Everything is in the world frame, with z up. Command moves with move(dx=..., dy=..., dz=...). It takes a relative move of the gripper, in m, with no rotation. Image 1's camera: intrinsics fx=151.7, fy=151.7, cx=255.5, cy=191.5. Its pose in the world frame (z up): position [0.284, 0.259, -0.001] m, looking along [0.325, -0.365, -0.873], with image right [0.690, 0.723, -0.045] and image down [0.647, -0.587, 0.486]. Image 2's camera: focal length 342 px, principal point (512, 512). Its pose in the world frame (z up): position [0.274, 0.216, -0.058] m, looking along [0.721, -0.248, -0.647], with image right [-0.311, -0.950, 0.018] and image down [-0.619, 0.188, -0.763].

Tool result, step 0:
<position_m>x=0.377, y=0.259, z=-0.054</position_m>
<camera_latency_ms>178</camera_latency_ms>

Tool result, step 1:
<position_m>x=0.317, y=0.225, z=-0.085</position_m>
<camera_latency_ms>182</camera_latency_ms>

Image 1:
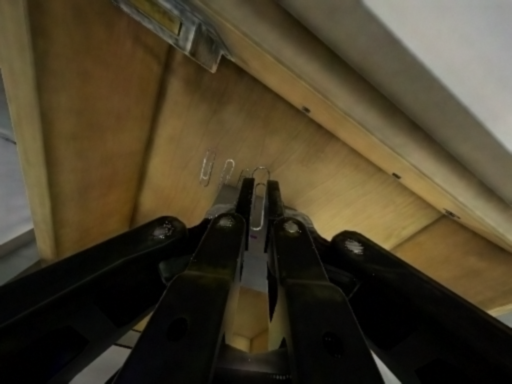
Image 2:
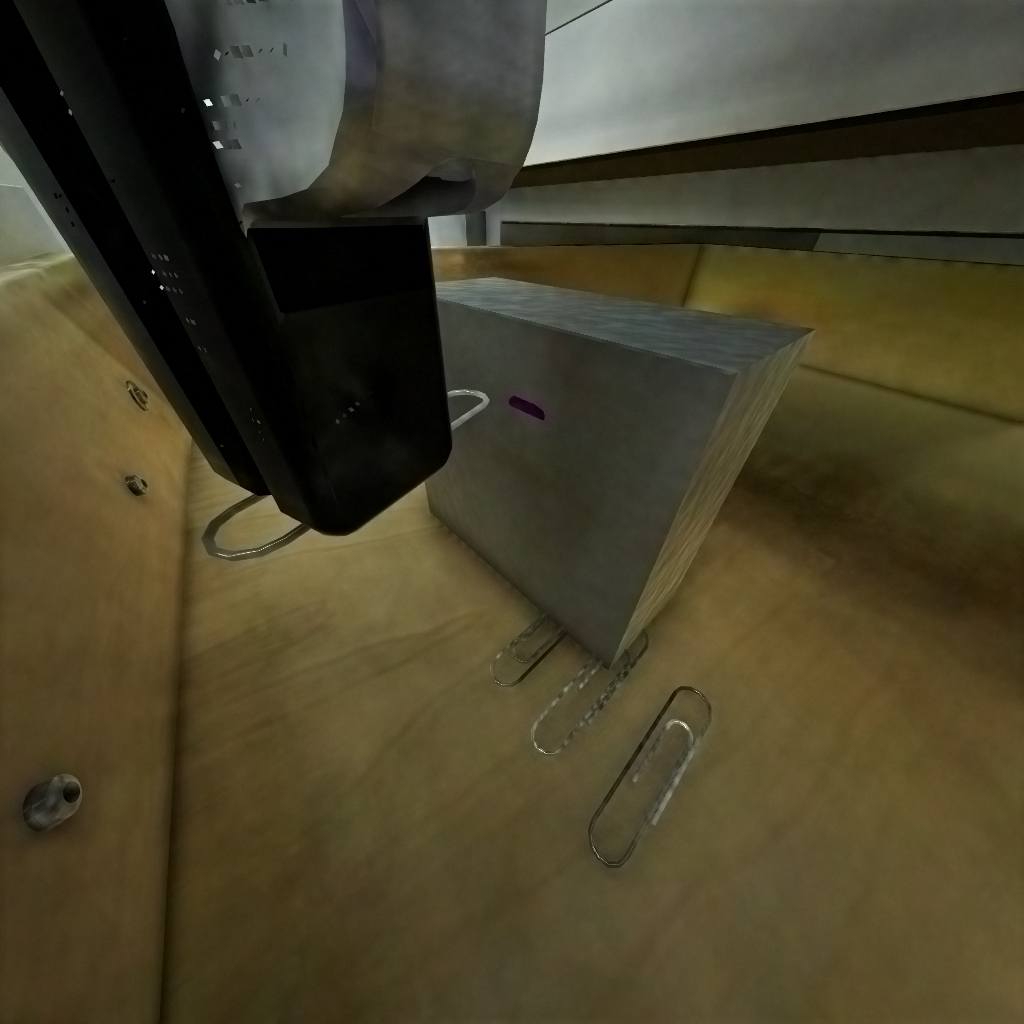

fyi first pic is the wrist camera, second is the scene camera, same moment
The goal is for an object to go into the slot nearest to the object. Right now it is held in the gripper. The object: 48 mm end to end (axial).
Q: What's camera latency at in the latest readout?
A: 182 ms
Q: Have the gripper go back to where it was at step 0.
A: move(dx=0.060, dy=0.034, dz=0.031)
